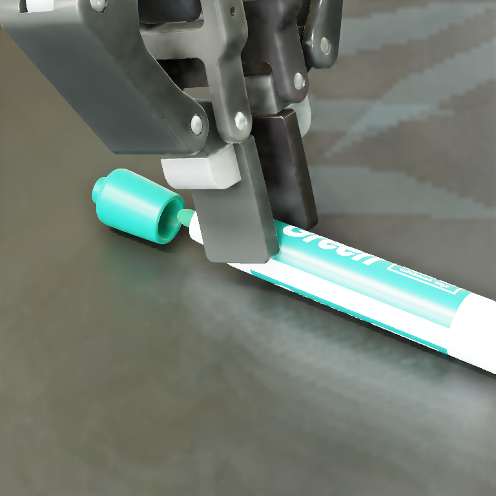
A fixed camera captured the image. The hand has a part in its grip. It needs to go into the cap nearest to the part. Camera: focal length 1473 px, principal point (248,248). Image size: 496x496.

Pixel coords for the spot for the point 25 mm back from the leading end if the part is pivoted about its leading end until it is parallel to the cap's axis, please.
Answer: (249,240)
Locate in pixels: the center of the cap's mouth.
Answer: (170,219)
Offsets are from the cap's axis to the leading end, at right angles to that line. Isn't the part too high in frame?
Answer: Yes
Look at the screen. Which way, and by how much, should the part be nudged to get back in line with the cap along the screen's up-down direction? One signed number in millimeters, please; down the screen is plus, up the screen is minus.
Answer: +2 mm
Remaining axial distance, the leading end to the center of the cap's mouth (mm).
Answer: 2 mm
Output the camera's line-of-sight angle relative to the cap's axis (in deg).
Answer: 60.9
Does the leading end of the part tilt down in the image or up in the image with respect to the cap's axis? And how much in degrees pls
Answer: 0.7° up
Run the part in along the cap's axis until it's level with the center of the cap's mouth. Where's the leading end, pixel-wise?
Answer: (173,212)
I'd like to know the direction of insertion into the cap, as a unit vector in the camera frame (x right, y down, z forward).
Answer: [-0.84, -0.32, 0.44]
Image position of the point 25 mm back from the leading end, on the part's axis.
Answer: (249,241)
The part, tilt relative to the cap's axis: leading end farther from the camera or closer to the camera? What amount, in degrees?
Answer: 0.5° closer
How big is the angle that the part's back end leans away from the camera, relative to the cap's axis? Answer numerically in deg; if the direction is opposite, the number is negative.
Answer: +0.5
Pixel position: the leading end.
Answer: (179,214)
